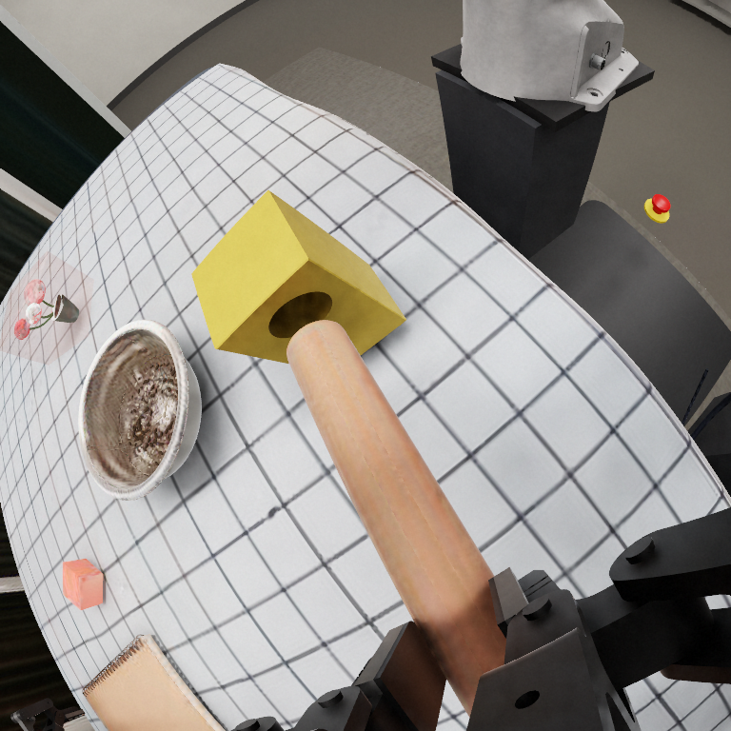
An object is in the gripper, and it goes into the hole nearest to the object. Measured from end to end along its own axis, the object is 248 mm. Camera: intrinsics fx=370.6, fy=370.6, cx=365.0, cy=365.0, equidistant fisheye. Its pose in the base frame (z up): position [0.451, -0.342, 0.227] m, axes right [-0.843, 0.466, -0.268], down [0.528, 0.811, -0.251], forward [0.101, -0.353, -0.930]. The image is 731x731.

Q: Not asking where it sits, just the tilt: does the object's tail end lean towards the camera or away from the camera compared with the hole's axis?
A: towards
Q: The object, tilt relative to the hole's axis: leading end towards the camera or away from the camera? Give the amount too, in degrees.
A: 15° away
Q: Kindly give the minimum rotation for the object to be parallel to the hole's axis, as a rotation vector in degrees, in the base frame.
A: [-15, 0, -3]
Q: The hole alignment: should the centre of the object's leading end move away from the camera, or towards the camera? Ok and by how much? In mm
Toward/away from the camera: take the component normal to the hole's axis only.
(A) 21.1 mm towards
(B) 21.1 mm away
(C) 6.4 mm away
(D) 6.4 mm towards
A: C
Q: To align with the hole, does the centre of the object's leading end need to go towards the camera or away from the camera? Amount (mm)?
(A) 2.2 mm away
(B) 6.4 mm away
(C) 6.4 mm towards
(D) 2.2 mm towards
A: B
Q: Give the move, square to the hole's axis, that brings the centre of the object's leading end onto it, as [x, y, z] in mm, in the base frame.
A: [1.2, 0.0, -6.3]
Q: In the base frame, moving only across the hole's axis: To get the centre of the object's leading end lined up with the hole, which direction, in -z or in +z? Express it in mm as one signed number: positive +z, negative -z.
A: -6.3
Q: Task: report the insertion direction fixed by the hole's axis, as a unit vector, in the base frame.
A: [0.00, -1.00, 0.00]
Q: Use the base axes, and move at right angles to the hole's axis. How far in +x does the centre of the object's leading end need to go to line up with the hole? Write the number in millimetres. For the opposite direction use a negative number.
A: 1.2
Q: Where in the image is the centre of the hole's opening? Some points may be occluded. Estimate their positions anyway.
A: [300, 316]
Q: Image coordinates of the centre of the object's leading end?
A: [313, 341]
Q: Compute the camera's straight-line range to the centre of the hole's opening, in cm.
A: 17.3 cm
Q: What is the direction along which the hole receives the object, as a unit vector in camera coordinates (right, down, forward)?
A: [-0.47, -0.81, 0.35]
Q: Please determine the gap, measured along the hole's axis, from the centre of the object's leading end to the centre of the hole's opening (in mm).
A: 18.2
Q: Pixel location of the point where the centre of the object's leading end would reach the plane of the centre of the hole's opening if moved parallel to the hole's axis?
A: [297, 309]
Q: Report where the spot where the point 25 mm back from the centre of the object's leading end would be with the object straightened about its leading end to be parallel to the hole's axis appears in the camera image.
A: [339, 390]
